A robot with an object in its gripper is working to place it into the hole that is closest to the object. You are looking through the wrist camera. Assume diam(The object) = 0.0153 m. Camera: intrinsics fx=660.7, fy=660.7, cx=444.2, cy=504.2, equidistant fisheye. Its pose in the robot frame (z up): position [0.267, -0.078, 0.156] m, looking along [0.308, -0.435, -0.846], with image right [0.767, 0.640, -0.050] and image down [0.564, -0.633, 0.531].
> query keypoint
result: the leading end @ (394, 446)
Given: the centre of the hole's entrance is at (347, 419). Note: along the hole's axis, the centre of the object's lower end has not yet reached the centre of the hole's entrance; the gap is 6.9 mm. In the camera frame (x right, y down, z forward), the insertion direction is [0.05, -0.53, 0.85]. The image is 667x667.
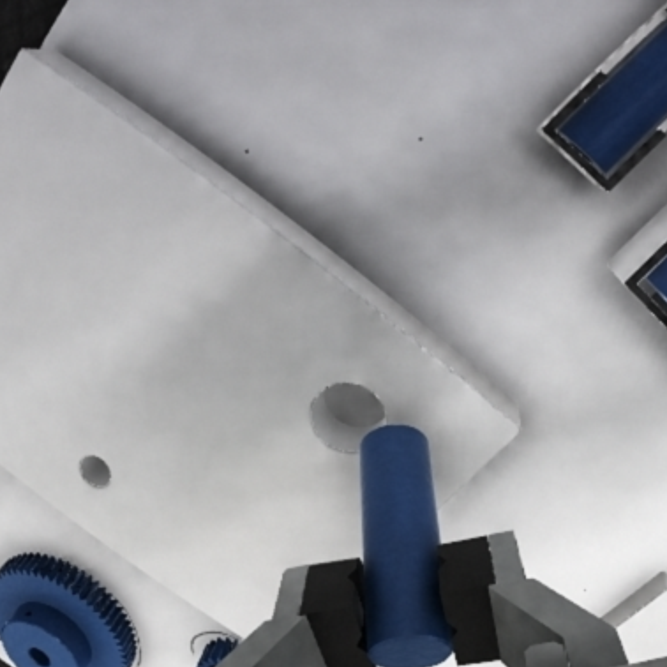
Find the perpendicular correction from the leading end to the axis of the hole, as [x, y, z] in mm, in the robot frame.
[-10.9, -4.7, 0.0]

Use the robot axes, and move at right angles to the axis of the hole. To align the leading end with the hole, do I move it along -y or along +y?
-y

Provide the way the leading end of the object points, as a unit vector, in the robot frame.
[-0.35, 0.19, -0.92]

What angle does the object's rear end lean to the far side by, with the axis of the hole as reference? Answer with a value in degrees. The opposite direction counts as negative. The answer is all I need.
18

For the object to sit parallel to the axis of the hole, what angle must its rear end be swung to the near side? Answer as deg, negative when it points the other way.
18

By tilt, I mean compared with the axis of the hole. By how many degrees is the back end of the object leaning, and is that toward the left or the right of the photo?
15°, toward the right.

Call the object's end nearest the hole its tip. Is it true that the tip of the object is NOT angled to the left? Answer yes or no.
no

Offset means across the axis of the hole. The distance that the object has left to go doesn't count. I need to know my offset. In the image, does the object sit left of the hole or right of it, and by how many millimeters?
Right of it, 11.9 mm

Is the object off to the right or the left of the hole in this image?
The right
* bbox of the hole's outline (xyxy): [310, 383, 385, 453]
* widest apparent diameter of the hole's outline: 77 px
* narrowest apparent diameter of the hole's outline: 68 px
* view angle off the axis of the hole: 27°
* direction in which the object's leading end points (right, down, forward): [-0.10, -0.81, 0.58]
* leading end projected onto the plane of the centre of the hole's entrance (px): (397, 433)
